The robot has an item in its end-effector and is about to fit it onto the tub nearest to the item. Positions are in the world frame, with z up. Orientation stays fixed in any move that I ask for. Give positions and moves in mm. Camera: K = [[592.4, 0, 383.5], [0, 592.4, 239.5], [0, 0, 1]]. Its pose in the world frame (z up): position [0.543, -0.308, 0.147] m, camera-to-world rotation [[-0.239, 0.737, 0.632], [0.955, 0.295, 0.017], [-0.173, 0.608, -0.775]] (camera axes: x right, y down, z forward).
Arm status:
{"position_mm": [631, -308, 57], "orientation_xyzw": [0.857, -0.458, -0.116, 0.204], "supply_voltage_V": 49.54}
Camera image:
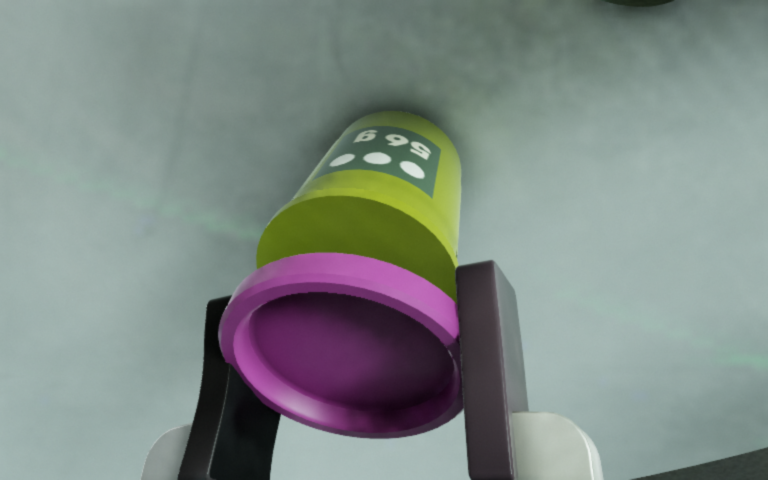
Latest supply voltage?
49.54 V
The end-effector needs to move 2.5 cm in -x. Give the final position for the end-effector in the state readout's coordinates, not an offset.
[606, -308, 57]
